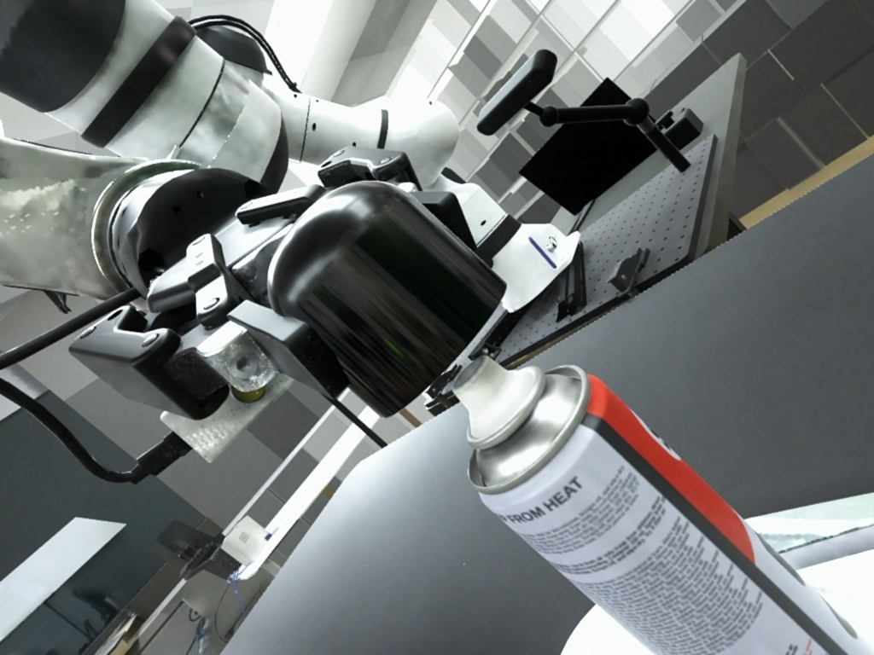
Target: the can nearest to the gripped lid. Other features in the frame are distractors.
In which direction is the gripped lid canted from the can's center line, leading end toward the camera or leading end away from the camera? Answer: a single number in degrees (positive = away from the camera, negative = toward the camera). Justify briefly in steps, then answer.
If it were straight, the gripped lid would be seen about 81° from end-on
It's seen about 81° from end-on
Its rear end leans 81 - 81 = 0°
Answer: 0

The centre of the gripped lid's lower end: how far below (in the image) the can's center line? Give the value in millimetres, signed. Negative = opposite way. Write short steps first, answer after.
Leading end at [442, 348], can at [468, 372]
Gap along the axis ≈ 11.6 mm
Pushed straight on, it lands at [470, 374]
Its miss has a component of 0.3 px down in the image
Scale that way ≈ 3.29 px/mm
Offset = 0.3 / 3.29 = 0.1 mm
Answer: 0.1

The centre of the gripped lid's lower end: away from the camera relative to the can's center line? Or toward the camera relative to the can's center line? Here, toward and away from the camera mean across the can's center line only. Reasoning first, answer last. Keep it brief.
Leading end at [442, 348], can at [468, 372]
Gap along the axis ≈ 11.6 mm
Pushed straight on, it lands at [470, 374]
Its miss has a component of 3.6 px toward the camera
Scale that way ≈ 0.76 px/mm
Offset = 3.6 / 0.76 = 4.7 mm
Answer: Toward
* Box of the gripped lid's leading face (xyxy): [381, 282, 507, 419]
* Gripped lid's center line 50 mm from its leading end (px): [314, 230]
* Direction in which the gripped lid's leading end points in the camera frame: [0.73, 0.68, 0.11]
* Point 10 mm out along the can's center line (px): [444, 350]
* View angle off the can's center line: 77°
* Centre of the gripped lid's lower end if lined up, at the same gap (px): [441, 346]
